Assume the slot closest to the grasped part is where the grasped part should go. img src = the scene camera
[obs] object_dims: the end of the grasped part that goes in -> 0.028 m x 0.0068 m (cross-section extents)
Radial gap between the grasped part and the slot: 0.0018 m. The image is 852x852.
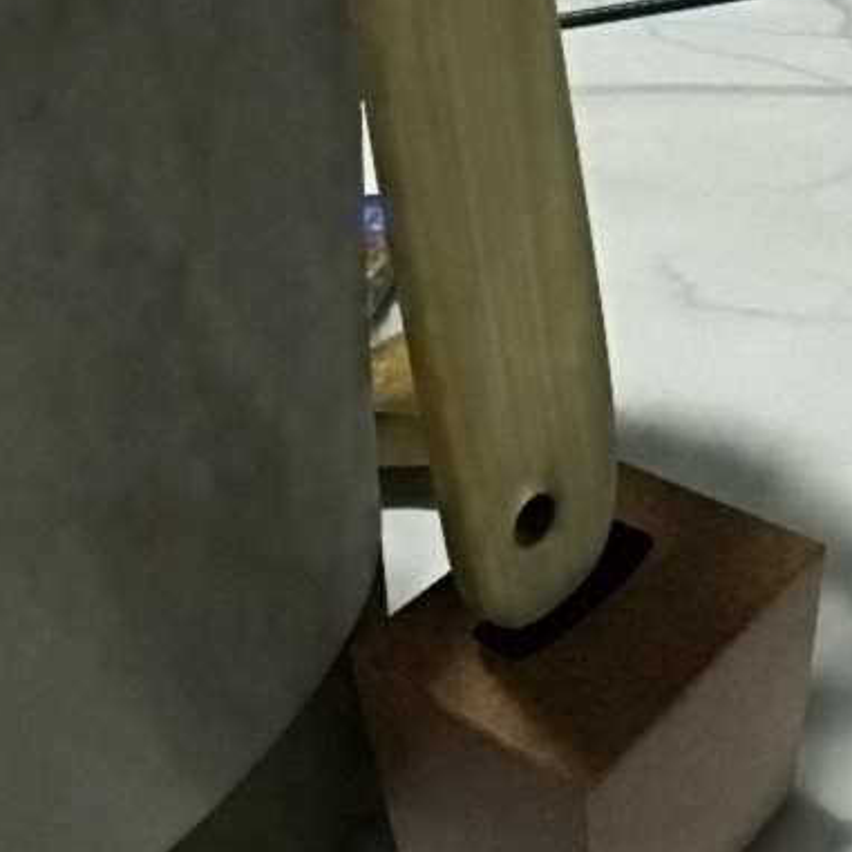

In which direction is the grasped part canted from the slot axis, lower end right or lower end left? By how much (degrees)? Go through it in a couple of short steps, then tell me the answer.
Lower end at (548, 596)
50 mm back along its center line: (509, 278)
If it were straight, that would be at (524, 266)
The difference has a component of 15.4 px left
At about 8.85 px/mm, that's 15.4 / 8.85 = 1.7 mm
Its back end leans asin(1.7 / 50) = 2° that way, so its lower end points right
Final answer: right, 2 deg

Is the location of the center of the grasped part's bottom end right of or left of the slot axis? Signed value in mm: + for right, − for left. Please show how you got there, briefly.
Lower end at (548, 596), slot at (571, 587)
Gap along the axis ≈ 0.2 mm
Pushed straight in, it lands at (549, 597)
Its miss has a component of 23.2 px left
Scale that way ≈ 7.23 px/mm
Offset = 23.2 / 7.23 = 3.2 mm
Final answer: -3.2

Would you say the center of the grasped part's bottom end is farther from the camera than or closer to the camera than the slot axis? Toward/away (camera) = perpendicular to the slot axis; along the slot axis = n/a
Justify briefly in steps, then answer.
Lower end at (548, 596), slot at (571, 587)
Gap along the axis ≈ 0.2 mm
Pushed straight in, it lands at (549, 597)
Its miss has a component of 8.2 px closer to the camera
Scale that way ≈ 4.77 px/mm
Offset = 8.2 / 4.77 = 1.7 mm
Final answer: closer

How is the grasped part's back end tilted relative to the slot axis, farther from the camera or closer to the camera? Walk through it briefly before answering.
Lower end at (548, 596)
50 mm back along its center line: (509, 278)
If it were straight, that would be at (524, 266)
The difference has a component of 10.3 px closer to the camera
At about 3.8 px/mm, that's 10.3 / 3.8 = 2.7 mm
Its back end leans asin(2.7 / 50) = 3° that way, so its lower end points farther from the camera
Final answer: closer

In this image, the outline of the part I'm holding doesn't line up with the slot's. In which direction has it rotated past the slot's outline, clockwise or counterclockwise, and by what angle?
Clockwise, 3°.

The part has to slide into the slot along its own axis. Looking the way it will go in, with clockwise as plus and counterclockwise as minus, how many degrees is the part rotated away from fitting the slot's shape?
+3°

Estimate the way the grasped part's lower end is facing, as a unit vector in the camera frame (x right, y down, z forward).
[0.09, 0.83, 0.54]

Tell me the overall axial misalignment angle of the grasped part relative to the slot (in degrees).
4 deg
